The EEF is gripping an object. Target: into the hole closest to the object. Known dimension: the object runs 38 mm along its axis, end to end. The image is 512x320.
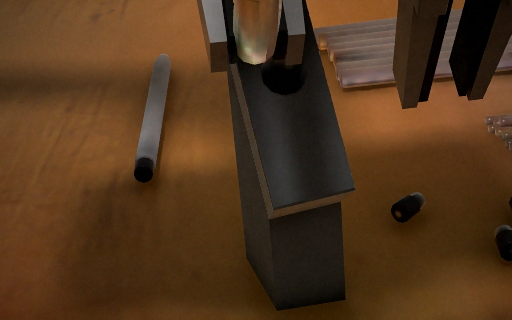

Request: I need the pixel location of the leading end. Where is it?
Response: (254, 46)

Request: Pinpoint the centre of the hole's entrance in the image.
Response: (284, 71)

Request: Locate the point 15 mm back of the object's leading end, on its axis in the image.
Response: (256, 22)

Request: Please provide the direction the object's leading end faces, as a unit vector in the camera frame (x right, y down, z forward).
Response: [-0.03, 0.25, 0.97]

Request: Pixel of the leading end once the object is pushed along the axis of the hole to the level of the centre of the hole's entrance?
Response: (253, 66)

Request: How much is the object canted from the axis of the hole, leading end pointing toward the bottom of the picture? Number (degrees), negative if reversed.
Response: 7

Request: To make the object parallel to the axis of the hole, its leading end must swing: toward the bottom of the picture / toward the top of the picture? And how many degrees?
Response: 7° up

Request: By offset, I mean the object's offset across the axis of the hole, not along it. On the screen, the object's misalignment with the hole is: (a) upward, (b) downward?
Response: (a) upward

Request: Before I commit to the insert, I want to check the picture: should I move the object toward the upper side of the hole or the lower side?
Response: Move it toward the lower side in the picture.

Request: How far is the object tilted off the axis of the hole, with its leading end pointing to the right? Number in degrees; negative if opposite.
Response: -1

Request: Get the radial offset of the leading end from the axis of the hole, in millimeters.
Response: 8.5
